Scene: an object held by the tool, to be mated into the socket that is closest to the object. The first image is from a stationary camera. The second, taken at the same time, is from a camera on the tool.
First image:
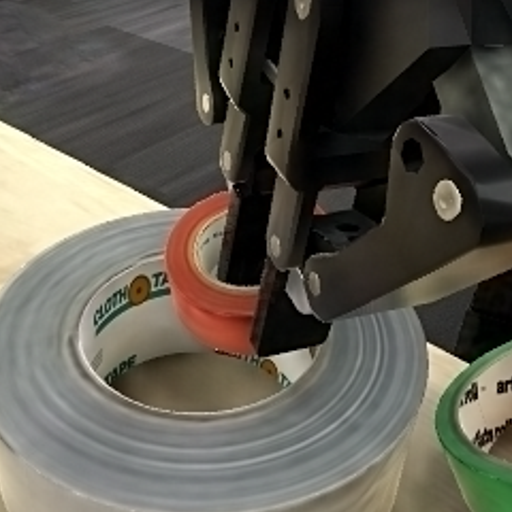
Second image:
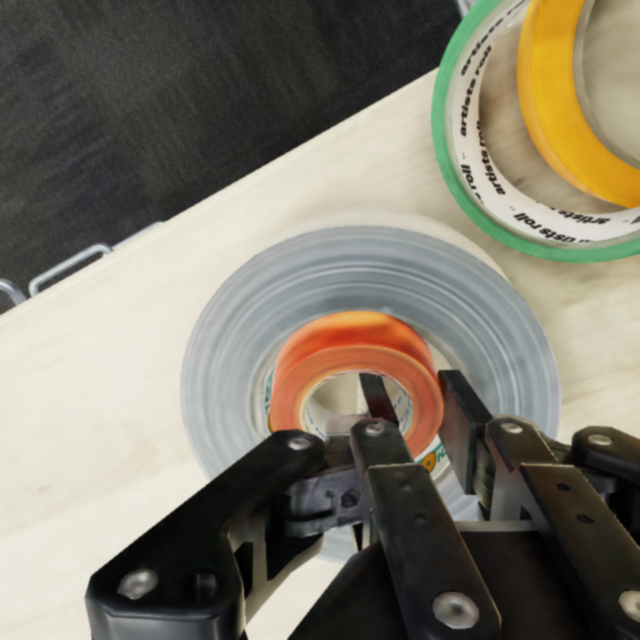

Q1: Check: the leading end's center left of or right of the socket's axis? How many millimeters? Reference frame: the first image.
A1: 17.2 mm right

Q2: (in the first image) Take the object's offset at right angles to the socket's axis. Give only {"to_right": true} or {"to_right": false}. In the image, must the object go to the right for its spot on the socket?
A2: {"to_right": false}

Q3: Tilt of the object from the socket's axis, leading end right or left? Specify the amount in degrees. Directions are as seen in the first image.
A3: 7° right

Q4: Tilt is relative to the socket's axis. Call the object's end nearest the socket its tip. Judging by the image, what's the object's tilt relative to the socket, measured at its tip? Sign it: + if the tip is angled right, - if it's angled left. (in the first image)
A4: 7°

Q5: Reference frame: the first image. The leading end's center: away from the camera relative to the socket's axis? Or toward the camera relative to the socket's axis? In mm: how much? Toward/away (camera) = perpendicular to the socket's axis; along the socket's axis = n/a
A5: 8.8 mm away

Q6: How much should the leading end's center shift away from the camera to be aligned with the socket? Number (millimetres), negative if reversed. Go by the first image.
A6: -8.8

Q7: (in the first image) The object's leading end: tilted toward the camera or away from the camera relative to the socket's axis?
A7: away

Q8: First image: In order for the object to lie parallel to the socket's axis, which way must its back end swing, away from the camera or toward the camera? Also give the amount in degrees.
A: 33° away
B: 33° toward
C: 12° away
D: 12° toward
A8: C
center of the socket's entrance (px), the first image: (200, 323)
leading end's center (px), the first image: (255, 285)
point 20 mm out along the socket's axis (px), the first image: (200, 273)
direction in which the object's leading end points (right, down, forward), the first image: [0.14, 0.67, 0.73]
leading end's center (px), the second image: (354, 378)
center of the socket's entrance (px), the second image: (359, 415)
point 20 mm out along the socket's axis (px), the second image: (355, 446)
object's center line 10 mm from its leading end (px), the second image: (356, 397)
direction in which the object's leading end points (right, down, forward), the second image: [-0.01, -0.51, 0.86]
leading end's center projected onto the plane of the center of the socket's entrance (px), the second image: (356, 367)
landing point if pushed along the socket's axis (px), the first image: (254, 307)
